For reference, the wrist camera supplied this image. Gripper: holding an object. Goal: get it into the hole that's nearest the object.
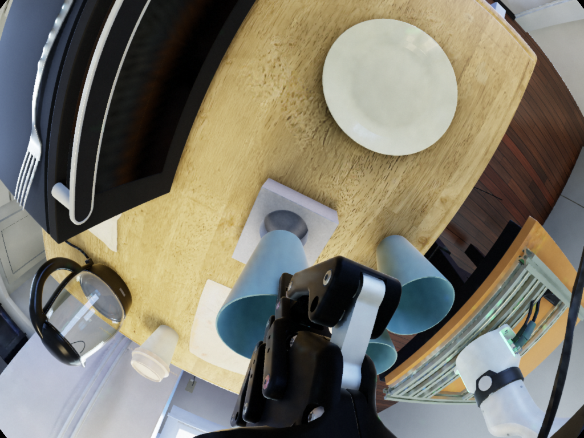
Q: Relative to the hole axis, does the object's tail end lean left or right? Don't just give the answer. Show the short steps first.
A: Leading end at (280,248)
50 mm back along its center line: (277,275)
If it were straight, that would be at (273,273)
The difference has a component of 4.5 px right
At about 1.0 px/mm, that's 4.5 / 1.0 = 4.5 mm
Its tail end leans asin(4.5 / 50) = 5° that way, so its leading end points left
So: Right
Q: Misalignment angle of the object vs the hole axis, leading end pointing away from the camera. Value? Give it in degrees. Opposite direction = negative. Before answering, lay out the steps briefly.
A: If it were straight, the object would be seen about 32° from end-on
It's seen about 32° from end-on
Its tail end leans 32 - 32 = 0°
So: 0
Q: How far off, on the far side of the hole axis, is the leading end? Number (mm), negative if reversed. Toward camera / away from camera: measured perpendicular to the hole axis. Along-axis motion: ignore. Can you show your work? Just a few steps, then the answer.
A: Leading end at (280,248), hole at (283,232)
Gap along the axis ≈ 22.4 mm
Pushed straight in, it lands at (283,240)
Its miss has a component of 6.9 px away from the camera
Scale that way ≈ 0.7 px/mm
Offset = 6.9 / 0.7 = 9.9 mm
So: 9.9
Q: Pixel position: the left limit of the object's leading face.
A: (259,243)
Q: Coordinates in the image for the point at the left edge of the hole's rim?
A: (260,225)
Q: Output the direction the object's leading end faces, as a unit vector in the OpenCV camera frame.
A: [0.02, -0.42, 0.91]
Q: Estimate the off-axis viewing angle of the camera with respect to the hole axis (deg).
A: 28°
